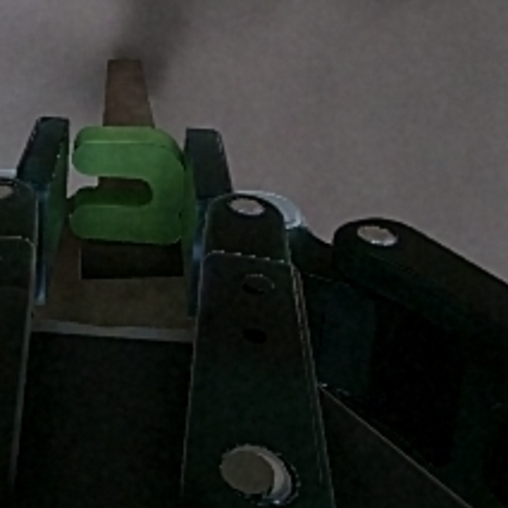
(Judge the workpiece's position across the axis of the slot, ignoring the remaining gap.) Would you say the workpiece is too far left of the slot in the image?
Yes
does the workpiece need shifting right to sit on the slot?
yes
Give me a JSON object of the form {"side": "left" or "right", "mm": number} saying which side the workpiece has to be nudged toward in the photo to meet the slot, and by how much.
{"side": "right", "mm": 1.8}
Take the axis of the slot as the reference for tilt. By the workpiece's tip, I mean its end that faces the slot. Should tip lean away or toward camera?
away
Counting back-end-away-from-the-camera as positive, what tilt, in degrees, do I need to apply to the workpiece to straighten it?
-14 degrees
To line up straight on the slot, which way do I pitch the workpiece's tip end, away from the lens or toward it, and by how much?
Away from the lens, 14°
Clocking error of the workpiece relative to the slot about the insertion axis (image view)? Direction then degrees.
CW 3 deg
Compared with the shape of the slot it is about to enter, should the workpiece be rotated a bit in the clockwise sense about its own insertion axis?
No
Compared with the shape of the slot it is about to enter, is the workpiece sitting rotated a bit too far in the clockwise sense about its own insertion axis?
Yes
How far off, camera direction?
3.2 mm too far from the camera.
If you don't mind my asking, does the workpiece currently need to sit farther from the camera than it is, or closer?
closer
